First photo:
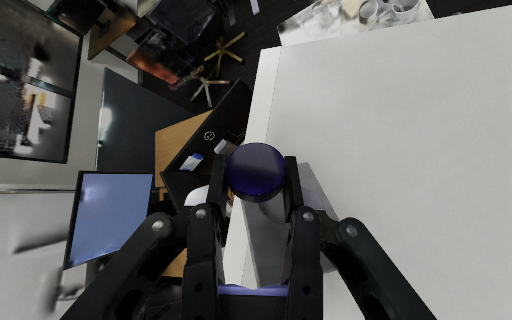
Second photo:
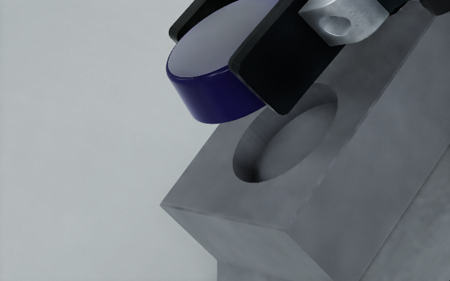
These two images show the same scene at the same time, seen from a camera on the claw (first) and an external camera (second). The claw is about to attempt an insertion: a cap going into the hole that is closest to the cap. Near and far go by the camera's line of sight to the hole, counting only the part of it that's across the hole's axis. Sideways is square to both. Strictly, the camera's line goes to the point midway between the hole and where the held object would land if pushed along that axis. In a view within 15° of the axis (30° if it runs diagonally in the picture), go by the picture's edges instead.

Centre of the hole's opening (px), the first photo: (281, 199)
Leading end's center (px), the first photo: (255, 176)
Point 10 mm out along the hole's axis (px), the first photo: (283, 193)
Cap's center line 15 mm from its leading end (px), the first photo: (255, 166)
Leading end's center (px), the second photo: (250, 79)
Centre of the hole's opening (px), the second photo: (283, 132)
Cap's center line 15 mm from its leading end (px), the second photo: (224, 39)
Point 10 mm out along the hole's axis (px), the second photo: (264, 112)
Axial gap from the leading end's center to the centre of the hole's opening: 33 mm
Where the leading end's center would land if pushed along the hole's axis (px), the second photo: (317, 152)
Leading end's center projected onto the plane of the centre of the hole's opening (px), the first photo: (254, 197)

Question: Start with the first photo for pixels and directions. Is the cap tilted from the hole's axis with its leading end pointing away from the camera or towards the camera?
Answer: Away

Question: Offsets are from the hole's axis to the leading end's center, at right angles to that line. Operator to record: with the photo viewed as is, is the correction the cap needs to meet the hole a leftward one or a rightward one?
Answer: Rightward
